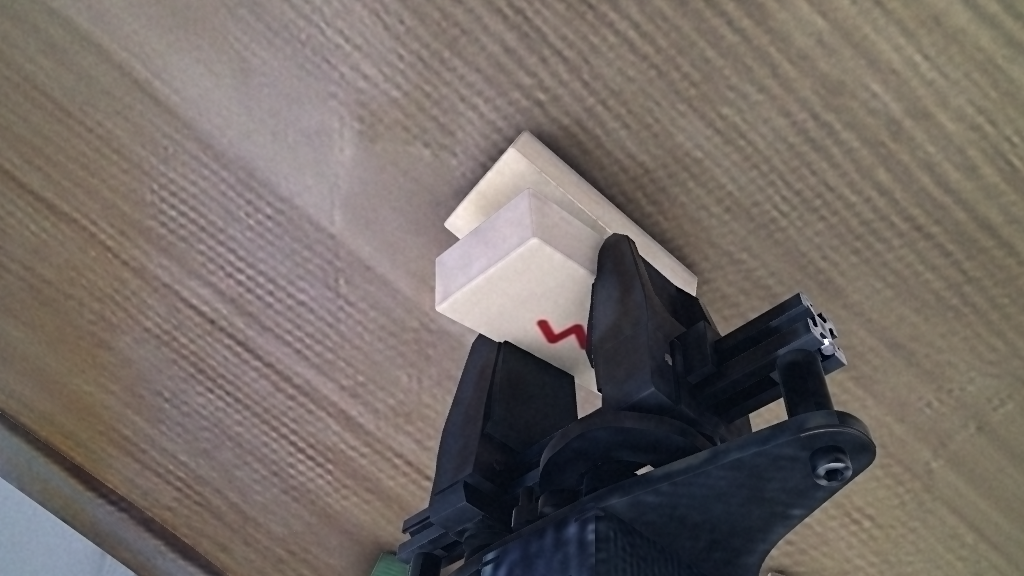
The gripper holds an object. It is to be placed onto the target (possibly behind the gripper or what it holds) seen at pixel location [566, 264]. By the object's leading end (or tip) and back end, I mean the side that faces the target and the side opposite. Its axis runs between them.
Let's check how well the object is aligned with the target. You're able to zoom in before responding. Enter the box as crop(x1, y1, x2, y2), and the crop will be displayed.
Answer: crop(310, 40, 790, 520)
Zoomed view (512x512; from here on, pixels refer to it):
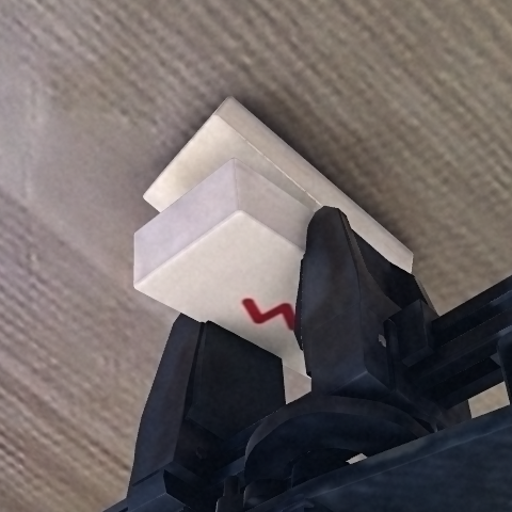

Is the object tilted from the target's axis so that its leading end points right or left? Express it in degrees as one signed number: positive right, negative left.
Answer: -23.1

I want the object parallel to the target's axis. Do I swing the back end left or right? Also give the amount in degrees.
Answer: 23.1° left

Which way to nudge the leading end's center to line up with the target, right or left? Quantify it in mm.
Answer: 3.4 mm left

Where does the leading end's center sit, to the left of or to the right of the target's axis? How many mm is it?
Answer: 3.4 mm right

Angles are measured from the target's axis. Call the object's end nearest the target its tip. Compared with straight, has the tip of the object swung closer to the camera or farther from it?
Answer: closer

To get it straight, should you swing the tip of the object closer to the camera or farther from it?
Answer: farther

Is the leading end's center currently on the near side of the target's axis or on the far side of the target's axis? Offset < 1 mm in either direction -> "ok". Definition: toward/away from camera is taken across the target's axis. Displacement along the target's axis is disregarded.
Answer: near side

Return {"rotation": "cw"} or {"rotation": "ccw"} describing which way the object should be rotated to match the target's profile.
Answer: {"rotation": "ccw"}

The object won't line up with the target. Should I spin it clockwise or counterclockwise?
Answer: Spin it 8.6° counterclockwise.

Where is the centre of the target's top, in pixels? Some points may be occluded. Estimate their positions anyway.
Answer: (273, 239)

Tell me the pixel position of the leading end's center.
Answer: (281, 258)

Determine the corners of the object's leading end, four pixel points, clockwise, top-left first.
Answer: (132, 232), (233, 153), (416, 281), (318, 338)

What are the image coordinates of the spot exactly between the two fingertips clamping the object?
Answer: (290, 281)

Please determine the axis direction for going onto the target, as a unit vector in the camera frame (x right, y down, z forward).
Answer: [0.26, -0.48, 0.84]

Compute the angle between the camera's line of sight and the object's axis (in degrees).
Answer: 50.5

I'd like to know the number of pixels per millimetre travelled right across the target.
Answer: 4.2

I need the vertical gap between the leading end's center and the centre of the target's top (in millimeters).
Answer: 15.6

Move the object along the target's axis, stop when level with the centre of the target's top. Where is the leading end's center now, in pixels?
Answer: (294, 227)

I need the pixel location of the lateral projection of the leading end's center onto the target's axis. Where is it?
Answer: (259, 271)
